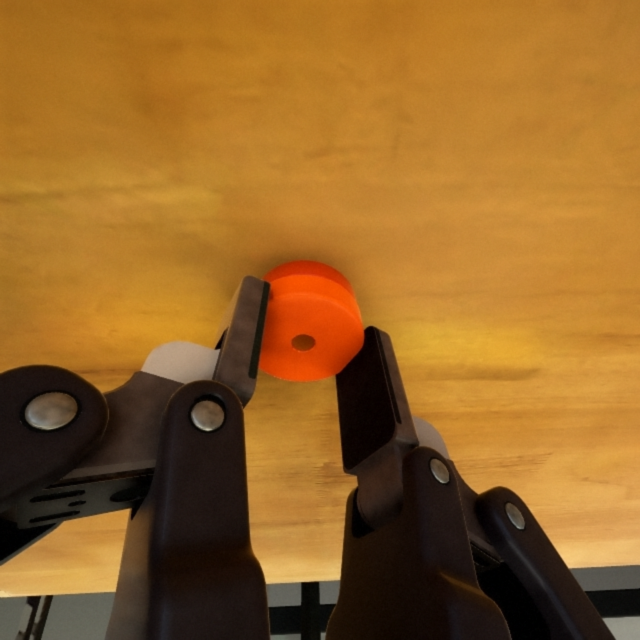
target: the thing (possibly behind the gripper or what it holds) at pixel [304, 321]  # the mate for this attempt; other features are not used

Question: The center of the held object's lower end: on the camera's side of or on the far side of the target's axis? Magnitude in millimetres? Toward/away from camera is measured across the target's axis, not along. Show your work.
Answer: Leading end at (303, 322), target at (304, 321)
Gap along the axis ≈ 4.3 mm
Pushed straight on, it lands at (303, 314)
Its miss has a component of 7.6 px towards the camera
Scale that way ≈ 2.4 px/mm
Offset = 7.6 / 2.4 = 3.2 mm
Final answer: 3.2 mm to the camera's side

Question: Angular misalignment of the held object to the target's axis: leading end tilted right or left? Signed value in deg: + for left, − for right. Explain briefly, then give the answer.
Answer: Leading end at (303, 322)
10 mm back along its center line: (303, 344)
If it were straight, that would be at (302, 343)
The difference has a component of 0.1 px right
At about 3.4 px/mm, that's 0.1 / 3.4 = 0.0 mm
Its back end leans asin(0.0 / 10) = 0° that way
Final answer: 0

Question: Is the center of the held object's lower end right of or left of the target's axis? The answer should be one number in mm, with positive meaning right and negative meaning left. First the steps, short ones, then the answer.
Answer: Leading end at (303, 322), target at (304, 321)
Gap along the axis ≈ 4.3 mm
Pushed straight on, it lands at (303, 314)
Its miss has a component of 1.3 px left
Scale that way ≈ 3.02 px/mm
Offset = 1.3 / 3.02 = 0.4 mm
Final answer: -0.4

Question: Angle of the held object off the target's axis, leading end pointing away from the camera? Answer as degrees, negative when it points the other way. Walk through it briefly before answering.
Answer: If it were straight, the held object would be seen about 38° from end-on
It's seen about 41° from end-on
Its back end leans 41 - 38 = 3° away from the camera, so its leading end points towards the camera
Final answer: -3

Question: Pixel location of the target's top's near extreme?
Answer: (305, 273)
